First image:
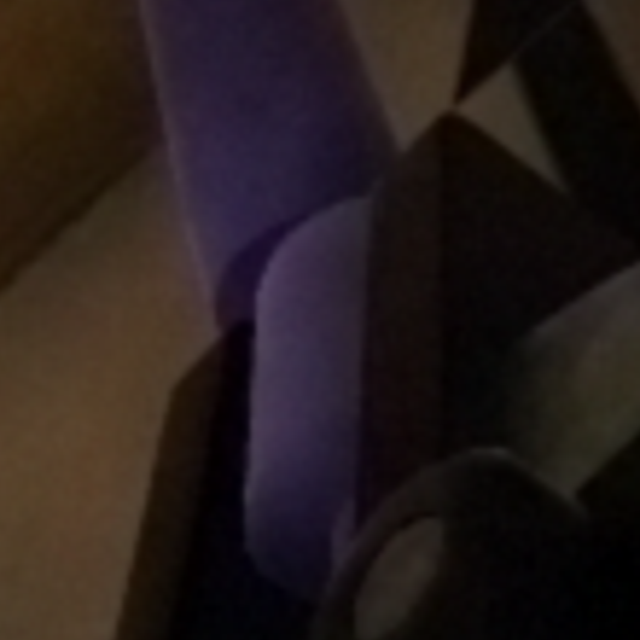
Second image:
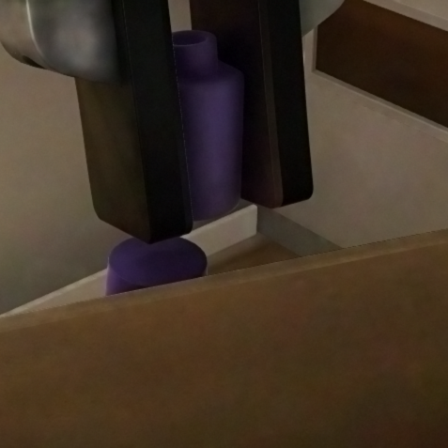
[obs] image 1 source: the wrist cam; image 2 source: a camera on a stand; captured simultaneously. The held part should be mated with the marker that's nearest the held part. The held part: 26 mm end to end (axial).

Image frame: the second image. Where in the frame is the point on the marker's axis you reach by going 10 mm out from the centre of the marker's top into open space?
[159, 204]
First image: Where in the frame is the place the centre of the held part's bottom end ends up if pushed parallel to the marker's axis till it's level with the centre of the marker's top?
[361, 221]
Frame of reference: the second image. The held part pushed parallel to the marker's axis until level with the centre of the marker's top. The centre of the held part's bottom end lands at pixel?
[188, 242]
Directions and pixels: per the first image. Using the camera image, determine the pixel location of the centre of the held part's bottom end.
[383, 294]
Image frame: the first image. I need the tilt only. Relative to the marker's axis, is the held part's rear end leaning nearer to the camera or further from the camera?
Nearer
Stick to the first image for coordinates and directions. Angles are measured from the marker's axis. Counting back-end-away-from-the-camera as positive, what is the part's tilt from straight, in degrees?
-6 degrees
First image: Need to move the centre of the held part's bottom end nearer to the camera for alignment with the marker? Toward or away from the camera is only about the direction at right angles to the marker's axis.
No
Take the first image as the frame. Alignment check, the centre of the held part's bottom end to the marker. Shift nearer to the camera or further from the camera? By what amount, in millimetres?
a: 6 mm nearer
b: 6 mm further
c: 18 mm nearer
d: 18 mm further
b
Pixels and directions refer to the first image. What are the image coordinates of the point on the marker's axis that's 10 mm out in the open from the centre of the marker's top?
[353, 402]
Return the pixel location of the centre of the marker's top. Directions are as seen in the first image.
[325, 299]
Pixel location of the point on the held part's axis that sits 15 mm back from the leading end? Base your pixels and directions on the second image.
[186, 110]
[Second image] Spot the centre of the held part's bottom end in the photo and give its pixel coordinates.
[190, 202]
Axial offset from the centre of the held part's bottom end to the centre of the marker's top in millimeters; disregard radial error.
7 mm
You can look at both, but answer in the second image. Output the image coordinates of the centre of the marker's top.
[157, 259]
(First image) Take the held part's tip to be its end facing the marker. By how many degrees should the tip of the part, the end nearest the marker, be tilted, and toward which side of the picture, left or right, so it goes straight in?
6° to the left
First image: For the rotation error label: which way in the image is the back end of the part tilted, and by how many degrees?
Left, 6°
